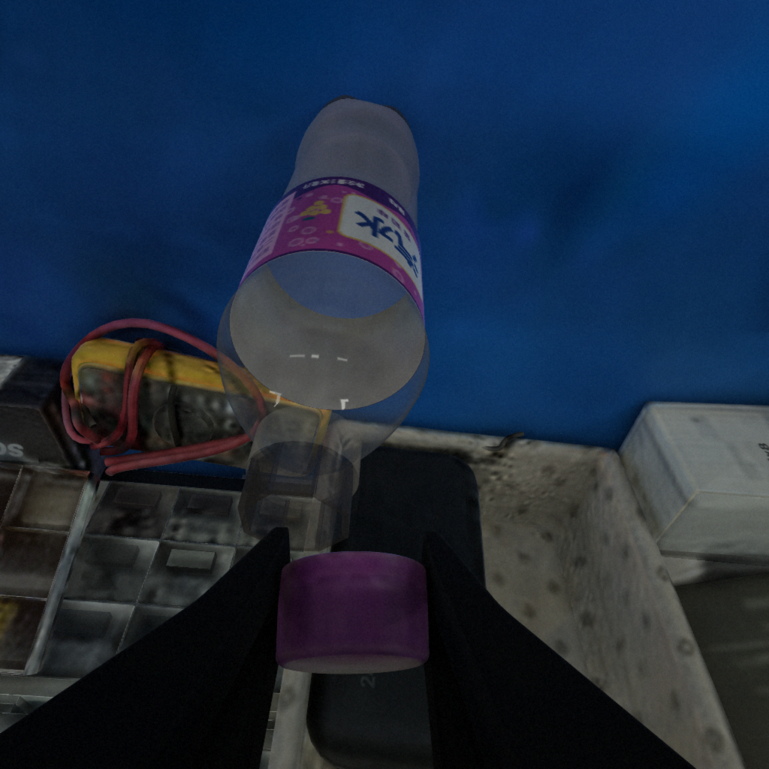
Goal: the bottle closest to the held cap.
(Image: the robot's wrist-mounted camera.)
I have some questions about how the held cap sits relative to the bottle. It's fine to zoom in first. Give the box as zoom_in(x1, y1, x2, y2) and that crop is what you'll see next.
zoom_in(140, 369, 540, 769)
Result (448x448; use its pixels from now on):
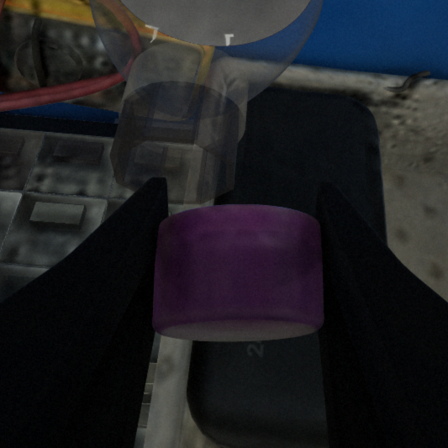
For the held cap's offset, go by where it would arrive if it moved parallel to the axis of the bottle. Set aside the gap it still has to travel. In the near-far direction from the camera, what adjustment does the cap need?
Move it nearer the camera.
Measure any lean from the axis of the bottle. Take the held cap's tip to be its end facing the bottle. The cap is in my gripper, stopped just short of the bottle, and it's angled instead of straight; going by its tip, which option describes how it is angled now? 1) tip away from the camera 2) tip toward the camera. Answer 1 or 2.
2
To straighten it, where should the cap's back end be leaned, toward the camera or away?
It should be leaned toward the camera.
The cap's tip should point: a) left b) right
b
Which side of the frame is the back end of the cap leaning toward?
Right
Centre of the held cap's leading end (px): (239, 228)
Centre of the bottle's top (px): (173, 172)
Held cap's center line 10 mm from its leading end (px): (239, 287)
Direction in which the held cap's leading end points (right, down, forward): [-0.02, -0.81, 0.58]
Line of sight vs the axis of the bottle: 59 degrees
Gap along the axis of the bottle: 8.3 mm
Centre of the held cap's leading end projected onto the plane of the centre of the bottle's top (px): (242, 188)
